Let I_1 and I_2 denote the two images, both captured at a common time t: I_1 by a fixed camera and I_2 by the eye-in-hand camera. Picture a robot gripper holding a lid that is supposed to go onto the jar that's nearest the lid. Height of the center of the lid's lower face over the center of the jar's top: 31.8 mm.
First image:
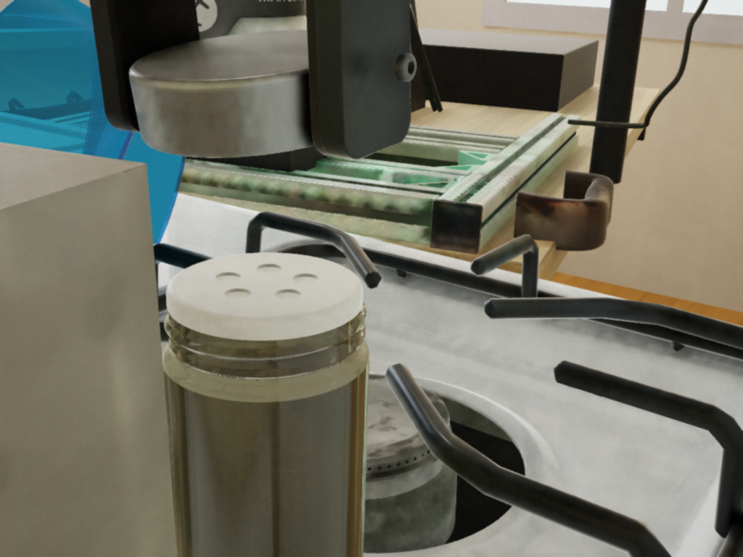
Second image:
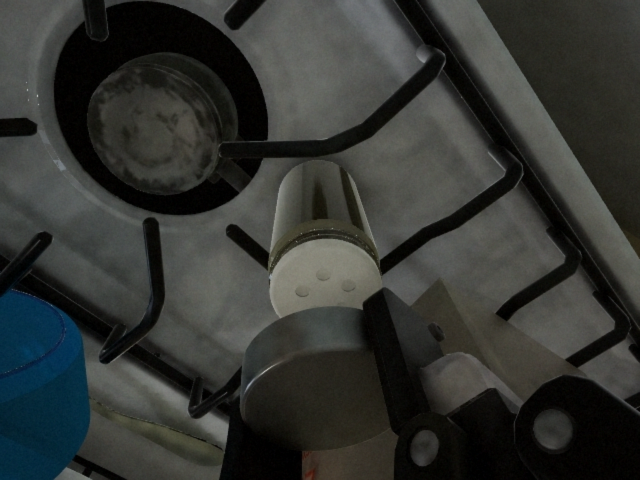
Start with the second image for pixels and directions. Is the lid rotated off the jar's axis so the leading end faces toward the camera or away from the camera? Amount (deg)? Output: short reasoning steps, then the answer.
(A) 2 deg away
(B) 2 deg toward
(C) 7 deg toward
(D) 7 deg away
Leading end at (323, 363)
10 mm back along its center line: (328, 395)
If it were straight, that would be at (325, 392)
The difference has a component of 3.7 px away from the camera
At about 2.75 px/mm, that's 3.7 / 2.75 = 1.3 mm
Its tail end leans asin(1.3 / 10) = 7° that way, so its leading end points toward the camera
Answer: C
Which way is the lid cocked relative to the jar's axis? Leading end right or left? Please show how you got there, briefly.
Leading end at (323, 363)
10 mm back along its center line: (328, 395)
If it were straight, that would be at (325, 392)
The difference has a component of 2.5 px right
At about 3.9 px/mm, that's 2.5 / 3.9 = 0.6 mm
Its tail end leans asin(0.6 / 10) = 3° that way, so its leading end points left
Answer: Left
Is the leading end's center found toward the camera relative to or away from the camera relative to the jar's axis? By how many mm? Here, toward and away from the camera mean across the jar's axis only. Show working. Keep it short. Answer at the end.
The second image: leading end at (323, 363), jar at (326, 294)
The first image: leading end at (259, 121), jar at (265, 281)
Let g be the gap along the axis, d the offset away from the second image's camera, and s the offset to the right in the second image
s ≈ -2.4 mm
In the second image it looks 18.8 mm out along the axis: 0.58 g + 0.81 d + 0.01 s = 18.8
In the first image it looks 30.6 mm out along the axis: 0.94 g - 0.06 d - 0.34 s = 30.6
Solving: g = 31.7 mm, d = 0.5 mm
Answer: 0.5 mm away
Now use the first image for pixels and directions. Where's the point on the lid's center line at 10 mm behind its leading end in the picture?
(252, 69)
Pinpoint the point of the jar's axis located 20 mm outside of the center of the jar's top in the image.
(264, 184)
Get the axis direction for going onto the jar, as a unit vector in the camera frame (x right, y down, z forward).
[-0.03, 0.94, 0.34]
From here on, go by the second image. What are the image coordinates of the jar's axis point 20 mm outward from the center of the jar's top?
(329, 333)
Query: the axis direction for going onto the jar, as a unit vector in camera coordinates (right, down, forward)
[-0.04, -0.47, 0.88]
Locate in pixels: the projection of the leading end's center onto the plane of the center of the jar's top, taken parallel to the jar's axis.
(319, 295)
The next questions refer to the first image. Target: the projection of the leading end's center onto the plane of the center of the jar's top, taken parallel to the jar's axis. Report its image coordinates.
(261, 277)
